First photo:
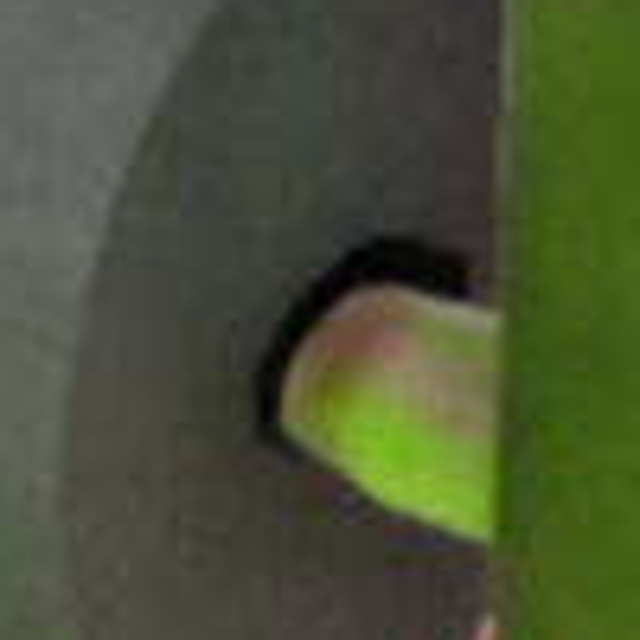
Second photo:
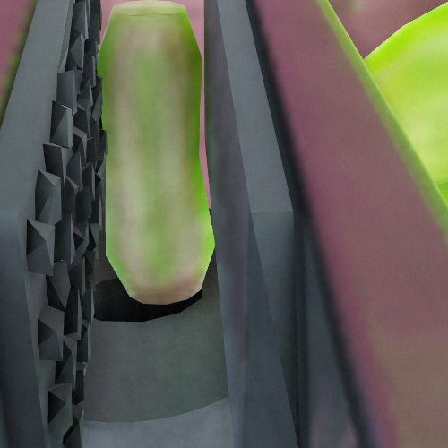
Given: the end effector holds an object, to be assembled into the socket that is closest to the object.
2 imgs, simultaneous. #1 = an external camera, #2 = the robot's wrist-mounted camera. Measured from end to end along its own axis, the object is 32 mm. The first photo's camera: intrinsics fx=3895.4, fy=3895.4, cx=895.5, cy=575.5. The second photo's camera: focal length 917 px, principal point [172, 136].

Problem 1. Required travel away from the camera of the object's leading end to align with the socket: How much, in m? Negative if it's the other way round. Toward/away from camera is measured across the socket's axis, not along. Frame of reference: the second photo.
0.0006
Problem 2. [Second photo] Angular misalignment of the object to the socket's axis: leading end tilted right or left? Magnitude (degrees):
Left, 1°
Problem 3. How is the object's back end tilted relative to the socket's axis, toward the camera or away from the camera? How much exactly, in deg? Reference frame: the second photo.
Away, 6°
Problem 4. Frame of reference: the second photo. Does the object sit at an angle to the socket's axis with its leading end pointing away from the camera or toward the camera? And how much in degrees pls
Toward, 6°
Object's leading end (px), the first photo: [345, 365]
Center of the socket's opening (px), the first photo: [365, 344]
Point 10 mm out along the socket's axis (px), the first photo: [599, 411]
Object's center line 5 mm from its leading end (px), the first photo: [461, 413]
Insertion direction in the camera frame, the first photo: [-0.89, -0.26, 0.38]
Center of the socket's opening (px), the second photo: [139, 296]
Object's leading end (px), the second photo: [164, 288]
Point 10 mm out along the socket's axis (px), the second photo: [129, 223]
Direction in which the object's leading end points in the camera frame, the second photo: [0.09, 0.91, 0.42]
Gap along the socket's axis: 0.0011 m
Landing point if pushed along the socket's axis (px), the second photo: [165, 296]
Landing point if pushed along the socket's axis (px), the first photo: [320, 357]
